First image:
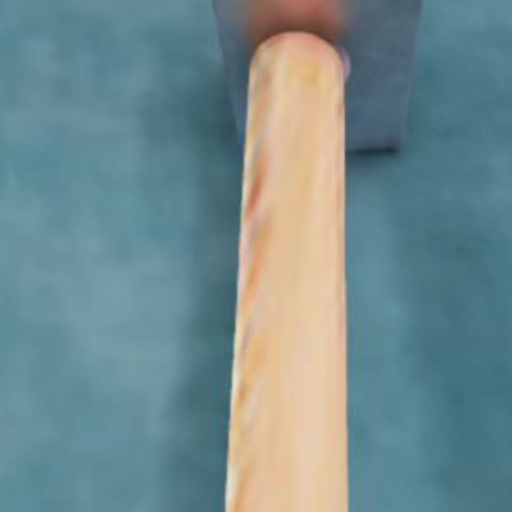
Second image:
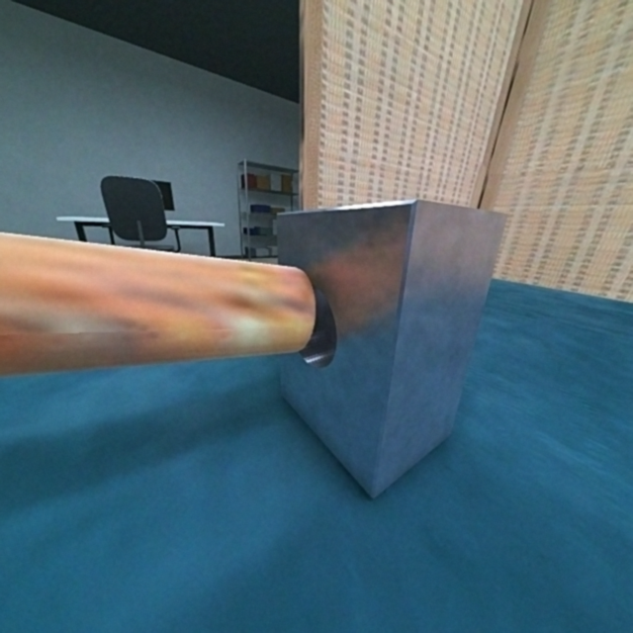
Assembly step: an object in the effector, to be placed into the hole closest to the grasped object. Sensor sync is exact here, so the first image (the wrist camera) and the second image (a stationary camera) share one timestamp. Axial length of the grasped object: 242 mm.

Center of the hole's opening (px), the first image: [302, 70]
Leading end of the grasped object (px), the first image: [296, 69]
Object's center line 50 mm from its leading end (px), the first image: [293, 212]
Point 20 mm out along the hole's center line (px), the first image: [306, 130]
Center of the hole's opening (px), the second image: [309, 326]
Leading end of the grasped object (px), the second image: [295, 310]
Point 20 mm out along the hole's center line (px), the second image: [249, 340]
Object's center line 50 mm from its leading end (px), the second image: [73, 306]
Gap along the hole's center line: 4.3 mm
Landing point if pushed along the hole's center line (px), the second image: [306, 308]
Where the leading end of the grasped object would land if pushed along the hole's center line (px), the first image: [295, 56]
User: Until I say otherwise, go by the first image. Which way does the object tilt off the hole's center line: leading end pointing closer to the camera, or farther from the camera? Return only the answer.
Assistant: Farther
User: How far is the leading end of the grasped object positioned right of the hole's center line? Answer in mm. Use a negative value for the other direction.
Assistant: -1.6
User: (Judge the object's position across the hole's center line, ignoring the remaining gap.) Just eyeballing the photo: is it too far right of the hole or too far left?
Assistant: It's too far left.
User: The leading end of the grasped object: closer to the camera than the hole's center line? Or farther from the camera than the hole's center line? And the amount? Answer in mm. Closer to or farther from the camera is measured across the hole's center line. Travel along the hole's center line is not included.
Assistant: Closer, 5.8 mm
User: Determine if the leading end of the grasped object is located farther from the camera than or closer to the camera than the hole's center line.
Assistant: Closer
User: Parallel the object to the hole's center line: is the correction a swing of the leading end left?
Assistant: Yes
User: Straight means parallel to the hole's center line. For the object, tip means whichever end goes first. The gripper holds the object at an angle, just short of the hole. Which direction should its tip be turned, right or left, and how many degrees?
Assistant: Left, 4 degrees
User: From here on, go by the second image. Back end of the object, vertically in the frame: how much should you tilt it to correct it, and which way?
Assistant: 10°, down
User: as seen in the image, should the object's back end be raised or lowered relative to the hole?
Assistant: it should be lowered.
